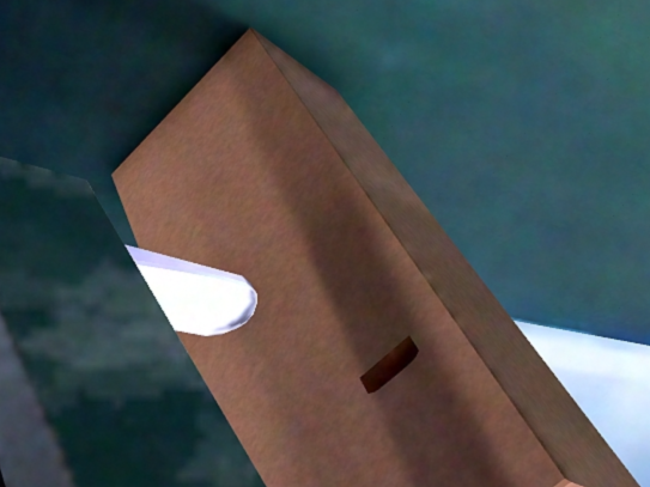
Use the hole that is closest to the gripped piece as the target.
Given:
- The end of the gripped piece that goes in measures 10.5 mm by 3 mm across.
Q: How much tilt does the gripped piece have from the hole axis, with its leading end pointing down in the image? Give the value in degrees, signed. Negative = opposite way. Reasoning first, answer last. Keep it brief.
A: Leading end at (246, 311)
10 mm back along its center line: (197, 302)
If it were straight, that would be at (200, 292)
The difference has a component of 10.6 px down in the image
At about 7.26 px/mm, that's 10.6 / 7.26 = 1.5 mm
Its back end leans asin(1.5 / 10) = 9° that way, so its leading end points up in the image
=> -9
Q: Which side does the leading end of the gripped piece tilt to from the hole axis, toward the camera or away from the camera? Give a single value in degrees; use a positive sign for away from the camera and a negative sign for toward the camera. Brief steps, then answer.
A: If it were straight, the gripped piece would be seen about 44° from end-on
It's seen about 43° from end-on
Its back end leans 44 - 43 = 1° toward the camera, so its leading end points away from the camera
=> 1
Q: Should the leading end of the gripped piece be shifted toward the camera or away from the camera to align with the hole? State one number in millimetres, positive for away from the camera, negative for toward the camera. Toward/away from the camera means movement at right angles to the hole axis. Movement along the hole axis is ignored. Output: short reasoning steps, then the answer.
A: Leading end at (246, 311), hole at (389, 366)
Gap along the axis ≈ 29.8 mm
Pushed straight in, it lands at (360, 360)
Its miss has a component of 30.0 px away from the camera
Scale that way ≈ 5.17 px/mm
Offset = 30.0 / 5.17 = 5.8 mm
=> -5.8
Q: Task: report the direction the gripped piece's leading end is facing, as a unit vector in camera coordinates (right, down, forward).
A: [0.72, 0.27, 0.64]
